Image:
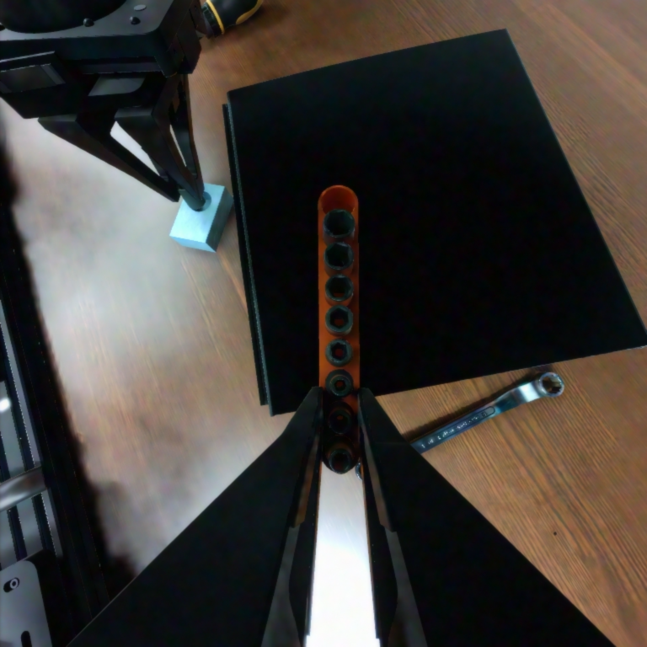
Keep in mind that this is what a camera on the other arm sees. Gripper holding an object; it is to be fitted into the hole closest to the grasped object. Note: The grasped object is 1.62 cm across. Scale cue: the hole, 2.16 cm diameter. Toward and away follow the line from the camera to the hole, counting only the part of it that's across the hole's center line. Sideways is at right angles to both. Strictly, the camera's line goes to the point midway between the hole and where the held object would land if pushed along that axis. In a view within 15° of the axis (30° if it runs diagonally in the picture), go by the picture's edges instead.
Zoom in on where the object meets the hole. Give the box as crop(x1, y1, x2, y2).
crop(150, 140, 250, 240)
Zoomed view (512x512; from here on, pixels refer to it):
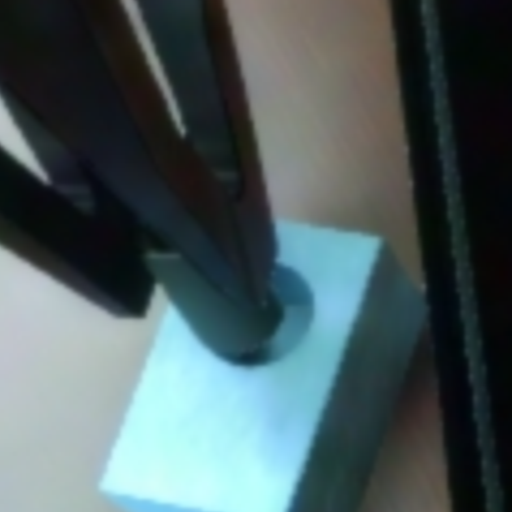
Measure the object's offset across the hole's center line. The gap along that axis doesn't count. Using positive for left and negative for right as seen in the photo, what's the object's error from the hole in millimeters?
+3.1 mm
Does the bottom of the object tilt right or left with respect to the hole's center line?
Left
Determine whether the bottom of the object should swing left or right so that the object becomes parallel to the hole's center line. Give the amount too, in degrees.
Right, 8.5 deg
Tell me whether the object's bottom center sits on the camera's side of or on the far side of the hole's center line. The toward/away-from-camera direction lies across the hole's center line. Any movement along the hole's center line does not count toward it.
Camera's side
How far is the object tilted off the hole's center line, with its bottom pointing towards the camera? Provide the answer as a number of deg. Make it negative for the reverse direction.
9.3
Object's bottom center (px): (241, 323)
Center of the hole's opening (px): (257, 314)
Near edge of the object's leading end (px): (263, 346)
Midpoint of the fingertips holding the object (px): (196, 279)
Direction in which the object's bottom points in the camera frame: [0.06, 0.39, 0.92]
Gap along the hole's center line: 4.2 mm
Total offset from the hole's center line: 5.0 mm
